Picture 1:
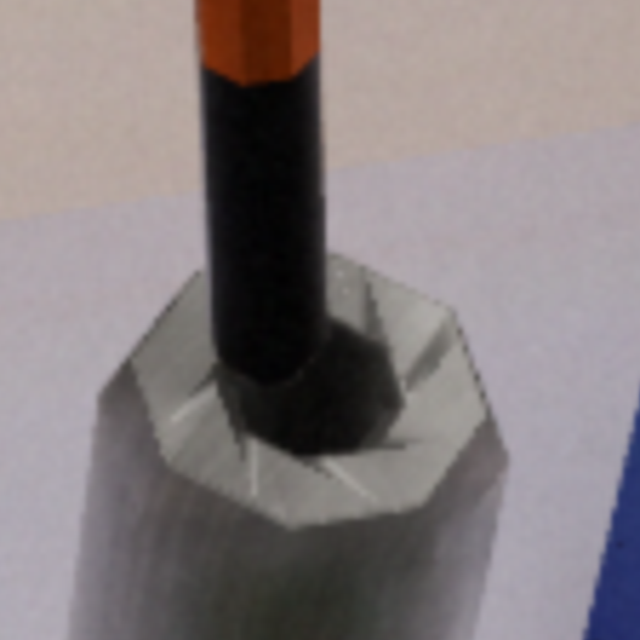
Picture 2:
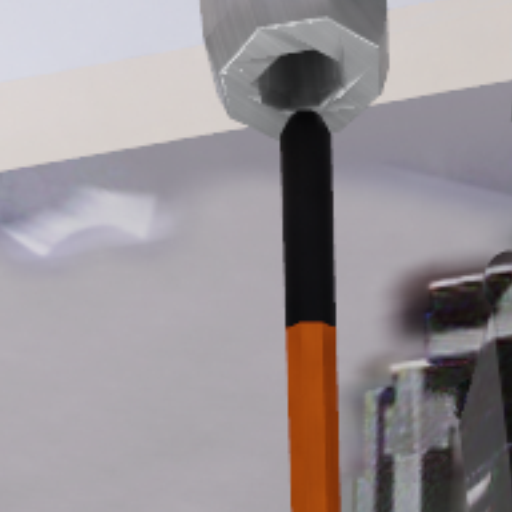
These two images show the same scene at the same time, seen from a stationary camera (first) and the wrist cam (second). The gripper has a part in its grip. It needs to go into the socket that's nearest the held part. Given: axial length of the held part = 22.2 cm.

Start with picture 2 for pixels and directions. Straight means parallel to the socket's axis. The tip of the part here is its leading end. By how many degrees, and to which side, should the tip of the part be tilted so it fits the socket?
5° to the left
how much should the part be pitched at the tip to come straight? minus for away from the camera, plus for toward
-6°
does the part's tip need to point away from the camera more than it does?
yes
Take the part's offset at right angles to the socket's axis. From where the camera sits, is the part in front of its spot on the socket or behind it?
behind
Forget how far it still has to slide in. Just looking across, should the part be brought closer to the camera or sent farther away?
closer
